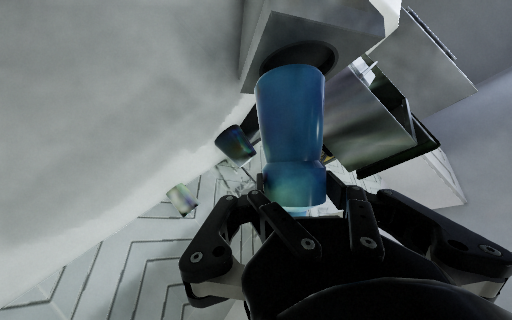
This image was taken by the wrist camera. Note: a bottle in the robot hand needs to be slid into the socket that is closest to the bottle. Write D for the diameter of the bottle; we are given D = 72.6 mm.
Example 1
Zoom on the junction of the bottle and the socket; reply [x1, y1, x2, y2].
[150, 0, 440, 290]
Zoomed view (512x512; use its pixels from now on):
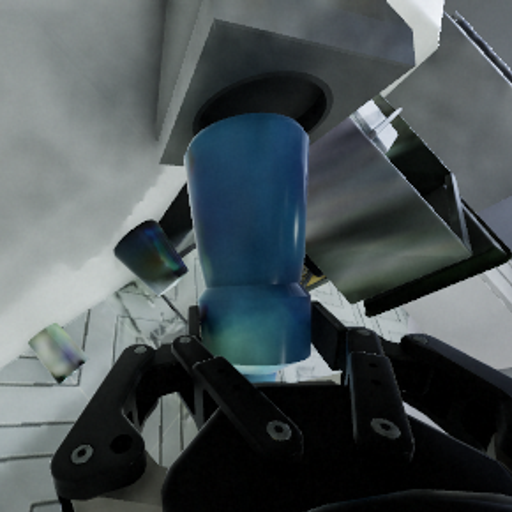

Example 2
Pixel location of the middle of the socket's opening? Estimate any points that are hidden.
[258, 123]

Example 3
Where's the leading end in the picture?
[243, 148]

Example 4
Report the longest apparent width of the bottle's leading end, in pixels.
119 px

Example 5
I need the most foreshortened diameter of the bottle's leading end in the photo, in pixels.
57 px

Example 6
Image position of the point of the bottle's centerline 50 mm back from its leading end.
[248, 230]

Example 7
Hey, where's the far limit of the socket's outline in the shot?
[259, 152]

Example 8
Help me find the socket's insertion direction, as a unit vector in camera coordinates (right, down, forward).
[-0.06, -1.00, 0.04]

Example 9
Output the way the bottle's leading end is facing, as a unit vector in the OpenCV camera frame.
[-0.05, -1.00, 0.03]

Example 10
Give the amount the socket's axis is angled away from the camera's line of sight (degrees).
60°

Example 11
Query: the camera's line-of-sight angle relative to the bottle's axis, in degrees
63°

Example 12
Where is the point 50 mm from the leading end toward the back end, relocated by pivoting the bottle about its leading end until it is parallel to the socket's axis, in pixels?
[248, 230]

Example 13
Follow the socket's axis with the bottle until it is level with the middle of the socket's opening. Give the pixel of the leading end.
[242, 125]

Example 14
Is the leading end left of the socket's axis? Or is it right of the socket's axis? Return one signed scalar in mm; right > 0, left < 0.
-9.8

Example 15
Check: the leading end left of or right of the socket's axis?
Left

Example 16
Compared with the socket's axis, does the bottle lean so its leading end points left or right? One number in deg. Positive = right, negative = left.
1
